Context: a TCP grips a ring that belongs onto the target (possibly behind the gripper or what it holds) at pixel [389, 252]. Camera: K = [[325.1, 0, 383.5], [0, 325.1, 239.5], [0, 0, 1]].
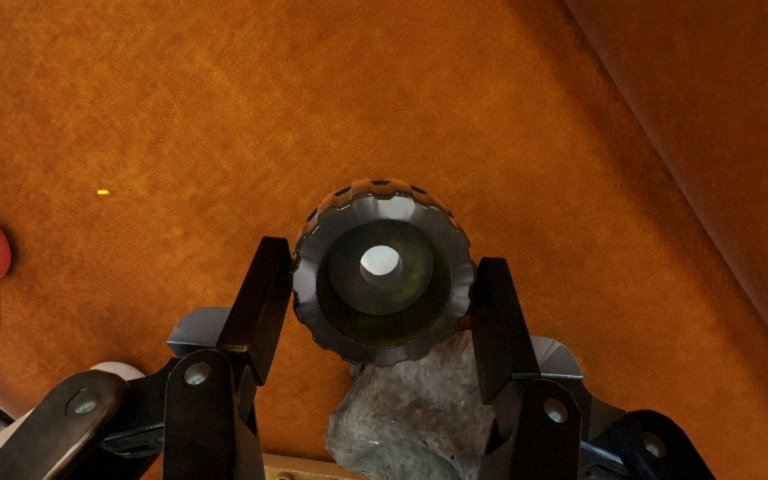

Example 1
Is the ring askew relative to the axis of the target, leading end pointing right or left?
Left
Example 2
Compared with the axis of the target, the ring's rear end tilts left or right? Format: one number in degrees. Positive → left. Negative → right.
-9.0
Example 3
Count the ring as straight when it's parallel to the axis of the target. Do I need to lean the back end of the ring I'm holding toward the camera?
No.
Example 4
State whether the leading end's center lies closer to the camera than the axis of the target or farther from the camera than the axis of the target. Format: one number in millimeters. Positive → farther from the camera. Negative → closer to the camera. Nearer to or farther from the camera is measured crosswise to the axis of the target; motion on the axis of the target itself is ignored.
0
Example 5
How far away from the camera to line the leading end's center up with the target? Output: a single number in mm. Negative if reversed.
0
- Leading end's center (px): (379, 256)
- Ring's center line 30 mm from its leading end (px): (384, 284)
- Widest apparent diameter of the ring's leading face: 155 px
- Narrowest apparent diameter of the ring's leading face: 148 px
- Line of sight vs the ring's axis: 17.1 degrees
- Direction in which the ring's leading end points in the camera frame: [-0.07, -0.24, 0.97]
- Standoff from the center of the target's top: 8 mm
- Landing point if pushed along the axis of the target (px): (381, 249)
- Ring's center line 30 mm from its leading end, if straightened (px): (366, 290)
